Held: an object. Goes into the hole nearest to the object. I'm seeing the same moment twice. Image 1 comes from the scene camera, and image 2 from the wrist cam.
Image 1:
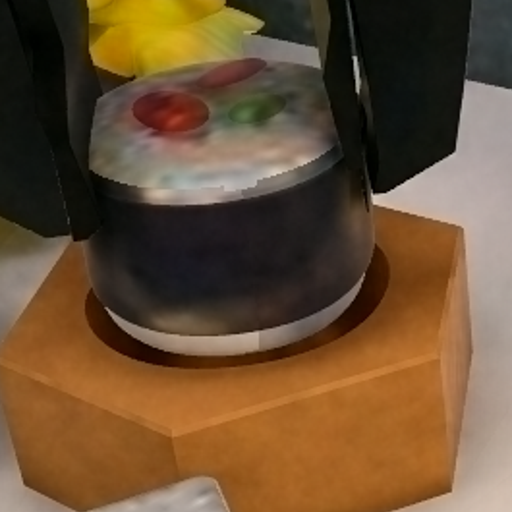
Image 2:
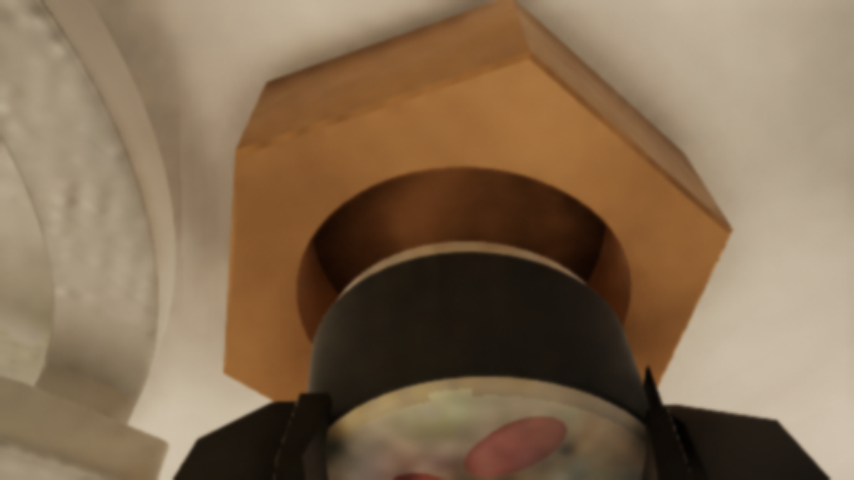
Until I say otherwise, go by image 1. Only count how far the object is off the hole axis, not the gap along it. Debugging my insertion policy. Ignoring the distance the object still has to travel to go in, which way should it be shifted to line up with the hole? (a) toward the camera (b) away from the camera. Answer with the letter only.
b

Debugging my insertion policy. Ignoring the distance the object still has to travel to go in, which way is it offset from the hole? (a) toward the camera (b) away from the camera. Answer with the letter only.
a

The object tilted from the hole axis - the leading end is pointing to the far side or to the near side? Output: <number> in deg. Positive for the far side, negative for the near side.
+4

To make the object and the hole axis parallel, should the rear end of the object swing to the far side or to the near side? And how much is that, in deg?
far side, 4°
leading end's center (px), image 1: (234, 289)
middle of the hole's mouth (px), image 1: (235, 287)
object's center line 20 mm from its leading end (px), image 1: (210, 140)
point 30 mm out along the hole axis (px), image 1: (197, 55)
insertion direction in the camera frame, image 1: [0.13, 0.86, 0.49]
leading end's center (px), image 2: (464, 340)
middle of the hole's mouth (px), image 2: (462, 309)
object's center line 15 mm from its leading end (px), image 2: (473, 446)
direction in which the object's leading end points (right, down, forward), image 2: [-0.02, -0.60, 0.80]
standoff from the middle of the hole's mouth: 2 mm
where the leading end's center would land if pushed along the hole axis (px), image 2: (464, 331)
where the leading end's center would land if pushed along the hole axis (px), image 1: (236, 300)

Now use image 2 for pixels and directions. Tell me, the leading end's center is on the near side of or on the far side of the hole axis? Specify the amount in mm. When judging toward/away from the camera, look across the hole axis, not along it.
far side, 3 mm
